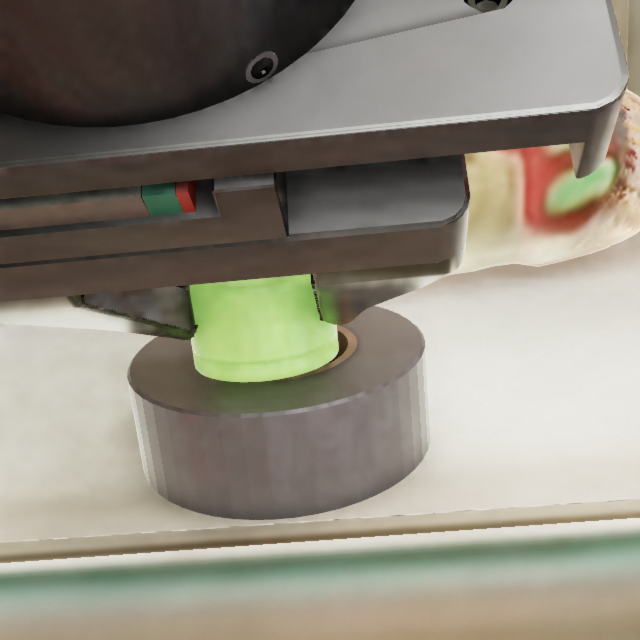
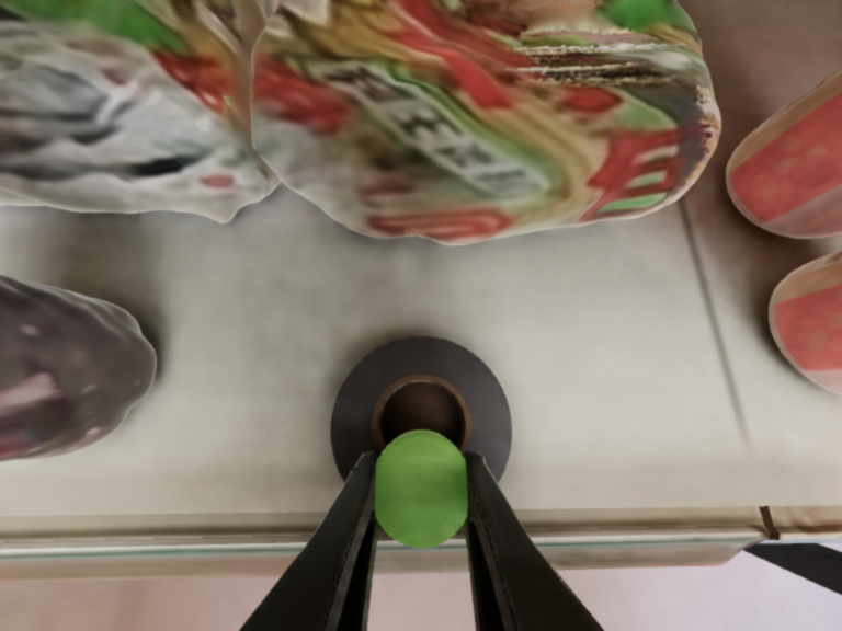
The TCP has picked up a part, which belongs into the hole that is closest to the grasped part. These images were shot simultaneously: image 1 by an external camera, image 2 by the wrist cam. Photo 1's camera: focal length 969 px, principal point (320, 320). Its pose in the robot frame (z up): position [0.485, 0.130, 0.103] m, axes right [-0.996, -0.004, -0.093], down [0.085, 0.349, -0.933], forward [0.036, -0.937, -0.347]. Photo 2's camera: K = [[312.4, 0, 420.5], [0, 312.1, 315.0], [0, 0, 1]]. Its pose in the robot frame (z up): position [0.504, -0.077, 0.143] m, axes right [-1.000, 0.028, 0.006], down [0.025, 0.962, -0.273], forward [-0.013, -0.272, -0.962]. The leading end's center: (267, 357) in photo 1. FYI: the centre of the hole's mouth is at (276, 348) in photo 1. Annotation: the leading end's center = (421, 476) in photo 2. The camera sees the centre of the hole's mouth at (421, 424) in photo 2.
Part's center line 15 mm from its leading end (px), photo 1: (258, 287)
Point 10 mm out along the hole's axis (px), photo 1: (271, 306)
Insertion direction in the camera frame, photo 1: [0.09, 0.93, 0.35]
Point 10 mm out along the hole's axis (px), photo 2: (421, 426)
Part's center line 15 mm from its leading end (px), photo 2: (421, 485)
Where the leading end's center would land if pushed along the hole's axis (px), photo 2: (421, 473)
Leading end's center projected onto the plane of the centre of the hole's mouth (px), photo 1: (269, 378)
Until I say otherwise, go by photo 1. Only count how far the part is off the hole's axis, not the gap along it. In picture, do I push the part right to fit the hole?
Yes
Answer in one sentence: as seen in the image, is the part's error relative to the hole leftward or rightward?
Its error is leftward.
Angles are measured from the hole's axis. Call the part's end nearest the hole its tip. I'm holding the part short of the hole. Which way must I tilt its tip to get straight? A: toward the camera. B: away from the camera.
B
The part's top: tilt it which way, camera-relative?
Toward the camera.
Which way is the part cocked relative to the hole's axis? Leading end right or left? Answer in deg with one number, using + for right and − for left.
0.0
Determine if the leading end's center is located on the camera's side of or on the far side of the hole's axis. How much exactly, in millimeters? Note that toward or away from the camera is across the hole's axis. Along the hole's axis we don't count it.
Camera's side, 16.0 mm
